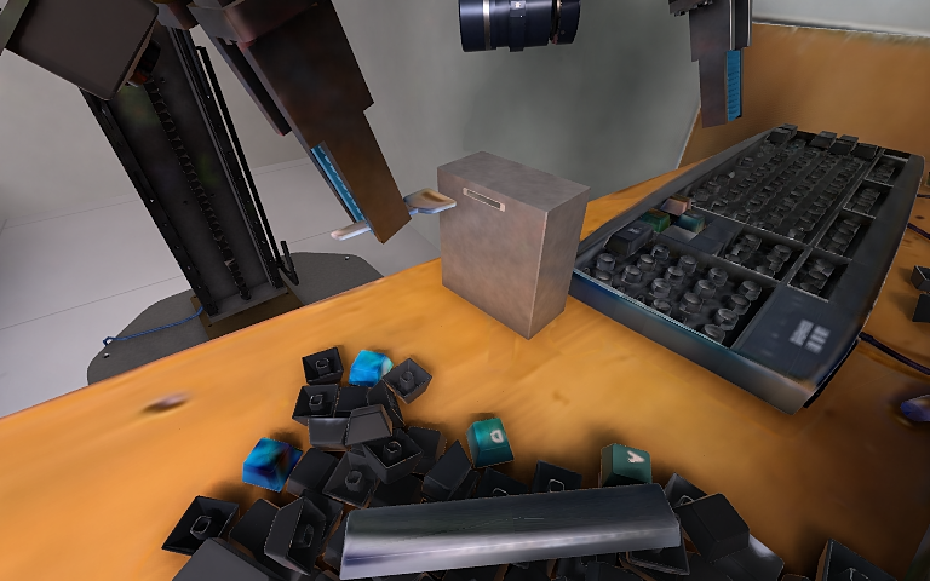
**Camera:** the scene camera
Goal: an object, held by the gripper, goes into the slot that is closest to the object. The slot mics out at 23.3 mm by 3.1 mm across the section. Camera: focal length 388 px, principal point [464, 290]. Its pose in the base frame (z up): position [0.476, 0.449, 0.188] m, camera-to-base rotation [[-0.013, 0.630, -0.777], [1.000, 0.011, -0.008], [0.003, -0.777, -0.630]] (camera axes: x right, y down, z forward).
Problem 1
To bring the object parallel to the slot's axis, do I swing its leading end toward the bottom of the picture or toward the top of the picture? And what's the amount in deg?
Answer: up, 1°

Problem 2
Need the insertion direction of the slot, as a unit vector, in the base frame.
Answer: [-0.72, 0.70, 0.00]

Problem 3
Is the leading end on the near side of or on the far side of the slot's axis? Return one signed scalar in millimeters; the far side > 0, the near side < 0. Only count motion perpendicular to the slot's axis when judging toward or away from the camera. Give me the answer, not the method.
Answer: +5.6

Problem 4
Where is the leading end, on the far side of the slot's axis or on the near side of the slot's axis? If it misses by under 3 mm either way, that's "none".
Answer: far side

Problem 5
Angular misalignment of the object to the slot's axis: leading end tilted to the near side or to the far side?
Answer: far side

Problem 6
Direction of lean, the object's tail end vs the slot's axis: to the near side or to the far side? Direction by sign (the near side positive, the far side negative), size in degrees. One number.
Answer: +2

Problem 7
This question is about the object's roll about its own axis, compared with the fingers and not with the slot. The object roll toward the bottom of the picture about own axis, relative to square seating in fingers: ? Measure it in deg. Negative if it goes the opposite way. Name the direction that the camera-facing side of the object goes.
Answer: 0

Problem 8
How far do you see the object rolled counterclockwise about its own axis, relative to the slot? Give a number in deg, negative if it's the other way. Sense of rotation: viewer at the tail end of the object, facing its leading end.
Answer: 0

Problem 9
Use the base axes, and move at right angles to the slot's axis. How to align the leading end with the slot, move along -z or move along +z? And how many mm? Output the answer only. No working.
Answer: -z, 4.8 mm

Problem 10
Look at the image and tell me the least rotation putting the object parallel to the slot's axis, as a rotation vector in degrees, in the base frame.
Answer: [2, 2, -1]

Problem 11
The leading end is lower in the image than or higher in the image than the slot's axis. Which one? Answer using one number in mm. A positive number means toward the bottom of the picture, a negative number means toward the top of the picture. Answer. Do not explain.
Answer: -9.6

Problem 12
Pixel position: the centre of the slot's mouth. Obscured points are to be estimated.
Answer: [483, 199]

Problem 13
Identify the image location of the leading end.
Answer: [442, 195]

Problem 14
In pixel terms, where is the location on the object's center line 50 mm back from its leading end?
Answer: [354, 228]

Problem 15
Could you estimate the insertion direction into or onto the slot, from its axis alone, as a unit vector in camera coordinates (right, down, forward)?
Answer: [0.70, -0.45, 0.55]

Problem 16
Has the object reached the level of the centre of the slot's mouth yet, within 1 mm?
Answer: no

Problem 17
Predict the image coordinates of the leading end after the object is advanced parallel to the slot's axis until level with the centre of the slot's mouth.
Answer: [469, 184]

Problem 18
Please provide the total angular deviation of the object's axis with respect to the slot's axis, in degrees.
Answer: 2°
